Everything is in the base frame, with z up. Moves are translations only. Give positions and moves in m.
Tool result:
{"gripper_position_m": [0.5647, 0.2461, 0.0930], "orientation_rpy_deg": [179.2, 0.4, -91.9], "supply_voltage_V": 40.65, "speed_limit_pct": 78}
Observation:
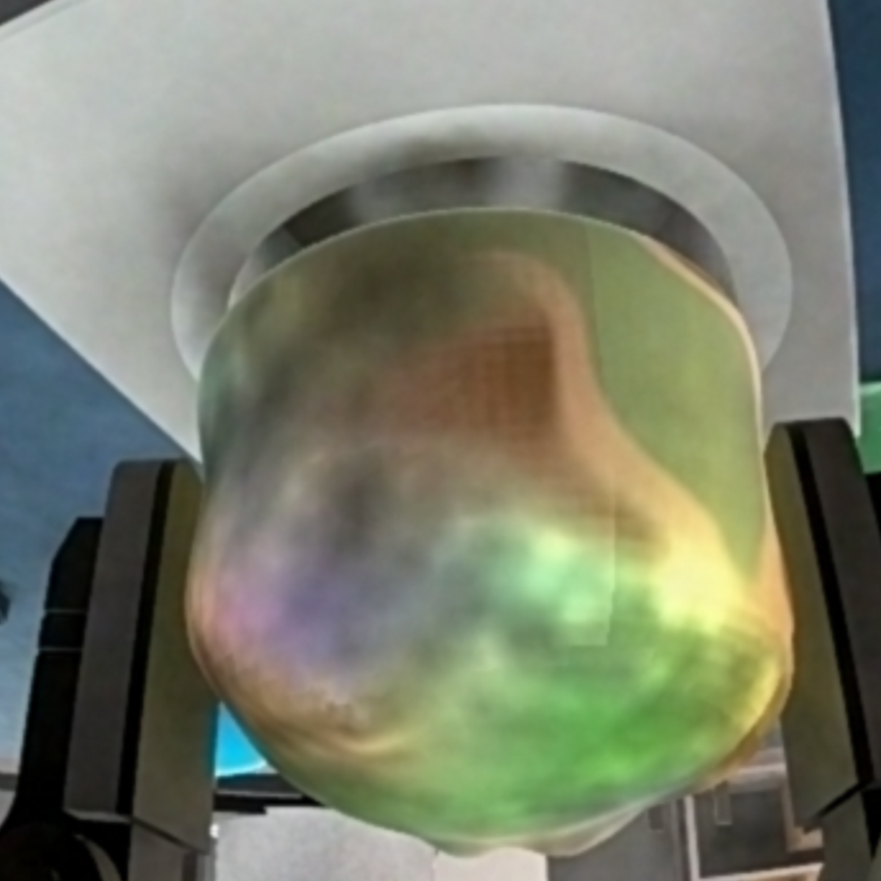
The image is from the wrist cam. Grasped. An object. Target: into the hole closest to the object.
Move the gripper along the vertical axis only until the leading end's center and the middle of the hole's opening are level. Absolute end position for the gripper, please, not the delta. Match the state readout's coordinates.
[0.5647, 0.2461, 0.0837]
